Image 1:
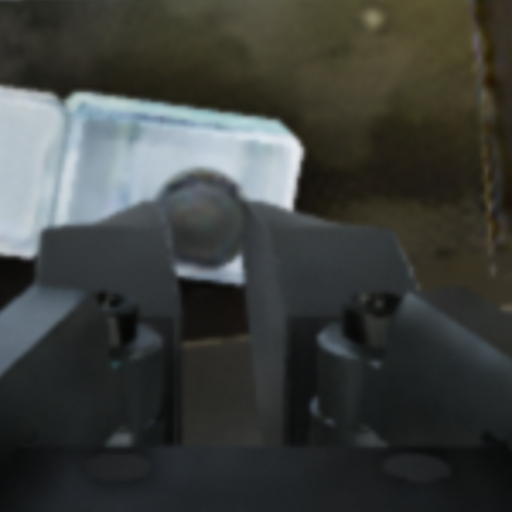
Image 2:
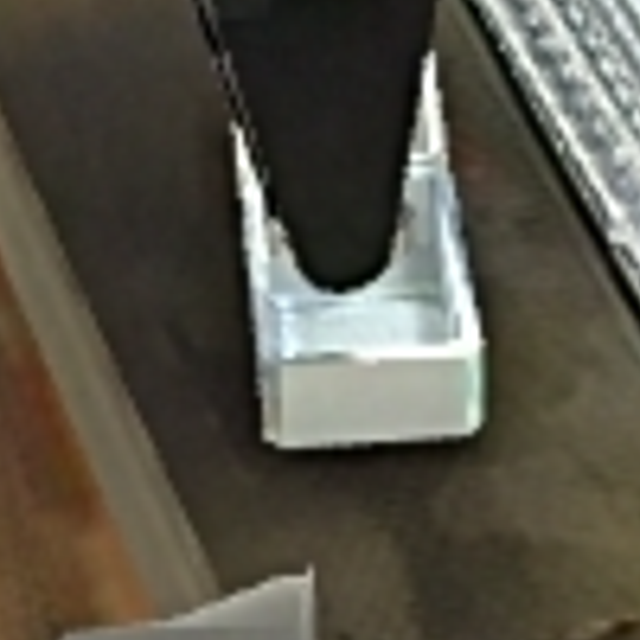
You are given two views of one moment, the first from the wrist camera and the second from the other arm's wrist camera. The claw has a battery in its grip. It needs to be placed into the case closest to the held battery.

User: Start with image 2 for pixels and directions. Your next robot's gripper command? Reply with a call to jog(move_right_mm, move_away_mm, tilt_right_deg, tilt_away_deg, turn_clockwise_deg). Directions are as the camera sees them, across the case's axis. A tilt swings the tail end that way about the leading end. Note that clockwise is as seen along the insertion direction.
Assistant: jog(0.8, 2.3, 6, -7, 0)
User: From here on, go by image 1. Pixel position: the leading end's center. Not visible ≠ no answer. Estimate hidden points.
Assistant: (200, 214)
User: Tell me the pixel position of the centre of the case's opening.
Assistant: (177, 197)
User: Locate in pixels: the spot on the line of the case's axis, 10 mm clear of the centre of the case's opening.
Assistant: (193, 218)
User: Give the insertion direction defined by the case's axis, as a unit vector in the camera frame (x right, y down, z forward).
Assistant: [-0.16, -0.02, 0.99]
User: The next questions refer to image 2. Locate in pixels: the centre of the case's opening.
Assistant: (359, 262)
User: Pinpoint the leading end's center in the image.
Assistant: (348, 250)
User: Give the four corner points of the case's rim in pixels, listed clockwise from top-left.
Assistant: (258, 185), (436, 174), (466, 344), (277, 356)
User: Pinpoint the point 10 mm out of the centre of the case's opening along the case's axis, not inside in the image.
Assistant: (356, 164)
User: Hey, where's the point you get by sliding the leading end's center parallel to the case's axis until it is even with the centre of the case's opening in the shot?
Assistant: (349, 279)
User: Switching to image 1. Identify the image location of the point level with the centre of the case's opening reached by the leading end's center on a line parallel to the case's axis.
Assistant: (195, 208)
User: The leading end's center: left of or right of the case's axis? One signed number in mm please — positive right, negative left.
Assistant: 2
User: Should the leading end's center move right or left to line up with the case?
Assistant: left
